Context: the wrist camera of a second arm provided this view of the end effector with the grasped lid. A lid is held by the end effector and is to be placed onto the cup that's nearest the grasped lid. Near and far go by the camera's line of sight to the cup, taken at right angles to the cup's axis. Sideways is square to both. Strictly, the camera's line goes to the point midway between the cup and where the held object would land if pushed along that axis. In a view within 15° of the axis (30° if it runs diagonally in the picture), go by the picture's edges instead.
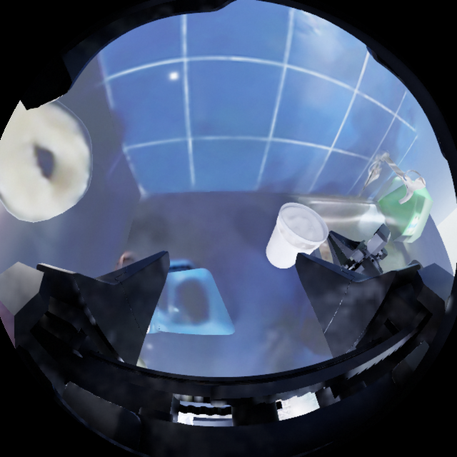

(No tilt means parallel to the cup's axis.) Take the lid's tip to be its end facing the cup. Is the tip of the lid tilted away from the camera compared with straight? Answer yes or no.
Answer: no

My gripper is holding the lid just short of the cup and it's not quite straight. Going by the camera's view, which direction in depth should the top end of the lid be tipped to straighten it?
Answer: Toward the camera
